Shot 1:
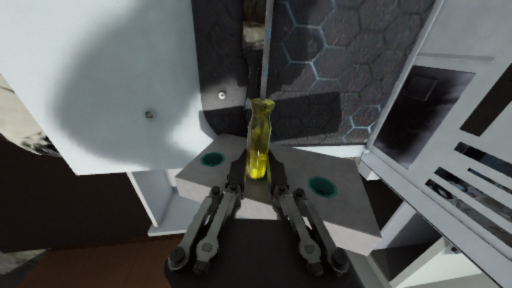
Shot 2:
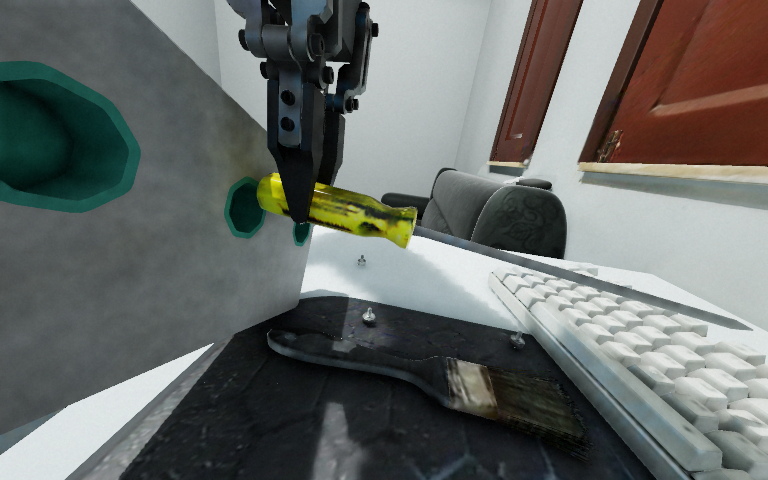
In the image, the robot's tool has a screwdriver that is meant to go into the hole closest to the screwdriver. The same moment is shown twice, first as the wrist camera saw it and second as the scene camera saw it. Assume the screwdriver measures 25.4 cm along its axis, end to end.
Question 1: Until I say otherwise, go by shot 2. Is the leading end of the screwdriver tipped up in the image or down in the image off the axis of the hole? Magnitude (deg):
Up, 6°
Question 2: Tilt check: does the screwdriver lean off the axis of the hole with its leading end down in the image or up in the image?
Up
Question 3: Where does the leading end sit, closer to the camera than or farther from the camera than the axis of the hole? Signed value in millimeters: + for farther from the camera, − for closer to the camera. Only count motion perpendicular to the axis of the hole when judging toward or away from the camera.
+8.3
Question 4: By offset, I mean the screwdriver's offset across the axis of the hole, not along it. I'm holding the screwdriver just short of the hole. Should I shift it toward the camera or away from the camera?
I should shift it toward the camera.
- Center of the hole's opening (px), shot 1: [263, 171]
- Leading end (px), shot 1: [255, 175]
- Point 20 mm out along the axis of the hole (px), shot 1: [264, 158]
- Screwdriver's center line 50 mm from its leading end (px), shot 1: [258, 135]
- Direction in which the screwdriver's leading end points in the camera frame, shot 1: [-0.07, 0.90, 0.43]
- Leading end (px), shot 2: [265, 190]
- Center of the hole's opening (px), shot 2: [248, 208]
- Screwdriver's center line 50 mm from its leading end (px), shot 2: [349, 213]
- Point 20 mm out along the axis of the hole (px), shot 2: [284, 214]
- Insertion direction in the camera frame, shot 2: [-0.98, -0.17, 0.09]
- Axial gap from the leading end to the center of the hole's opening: 2.7 mm
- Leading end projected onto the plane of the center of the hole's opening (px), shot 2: [260, 189]
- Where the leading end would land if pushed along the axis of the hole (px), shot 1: [255, 176]
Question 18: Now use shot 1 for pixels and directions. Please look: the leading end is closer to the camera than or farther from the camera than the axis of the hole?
Closer
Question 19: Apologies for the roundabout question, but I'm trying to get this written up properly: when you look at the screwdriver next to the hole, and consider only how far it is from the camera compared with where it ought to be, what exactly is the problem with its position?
It's too close to the camera
